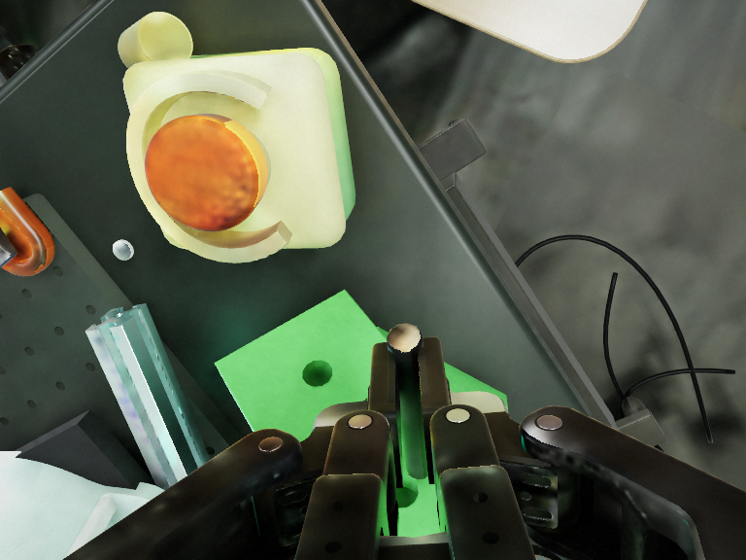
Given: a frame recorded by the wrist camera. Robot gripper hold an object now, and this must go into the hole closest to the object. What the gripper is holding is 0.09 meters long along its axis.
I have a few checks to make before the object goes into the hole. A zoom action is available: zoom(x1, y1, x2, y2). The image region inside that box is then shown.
zoom(350, 410, 480, 540)
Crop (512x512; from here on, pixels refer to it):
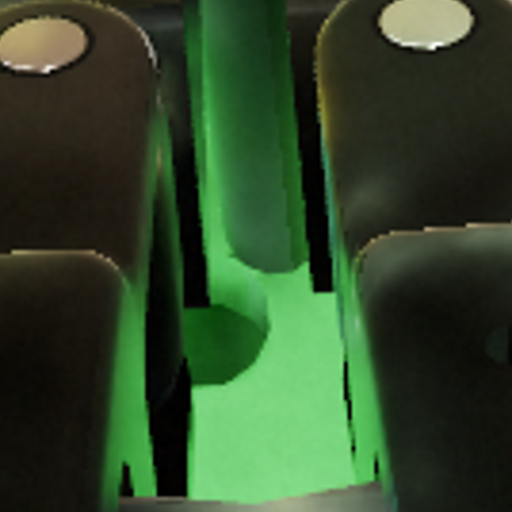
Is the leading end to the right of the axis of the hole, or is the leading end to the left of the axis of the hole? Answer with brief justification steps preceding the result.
Leading end at (274,231), hole at (200,317)
Gap along the axis ≈ 5.6 mm
Pushed straight in, it lands at (276,255)
Its miss has a component of 83.6 px right
Scale that way ≈ 10.42 px/mm
Offset = 83.6 / 10.42 = 8.0 mm
Final answer: Right
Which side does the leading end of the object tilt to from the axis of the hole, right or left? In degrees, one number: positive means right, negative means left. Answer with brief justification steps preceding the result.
Leading end at (274,231)
30 mm back along its center line: (257,93)
If it were straight, that would be at (260,88)
The difference has a component of 3.7 px left
At about 11.71 px/mm, that's 3.7 / 11.71 = 0.3 mm
Its back end leans asin(0.3 / 30) = 1° that way, so its leading end points right
Final answer: 1
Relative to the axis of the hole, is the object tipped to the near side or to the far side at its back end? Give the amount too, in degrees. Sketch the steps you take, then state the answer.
If it were straight, the object would be seen about 23° from end-on
It's seen about 22° from end-on
Its back end leans 23 - 22 = 1° to the near side, so its leading end points to the far side
Final answer: 1 degree to the near side
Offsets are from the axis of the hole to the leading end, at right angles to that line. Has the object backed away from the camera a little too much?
Yes
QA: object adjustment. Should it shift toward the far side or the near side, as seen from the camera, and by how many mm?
Near side, 5.0 mm
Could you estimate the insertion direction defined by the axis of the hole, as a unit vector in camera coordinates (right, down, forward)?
[0.10, 0.64, 0.76]
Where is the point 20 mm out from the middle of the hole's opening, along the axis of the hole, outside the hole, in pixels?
(185,231)
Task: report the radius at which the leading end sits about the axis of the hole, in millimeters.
9.5
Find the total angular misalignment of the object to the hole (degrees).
1
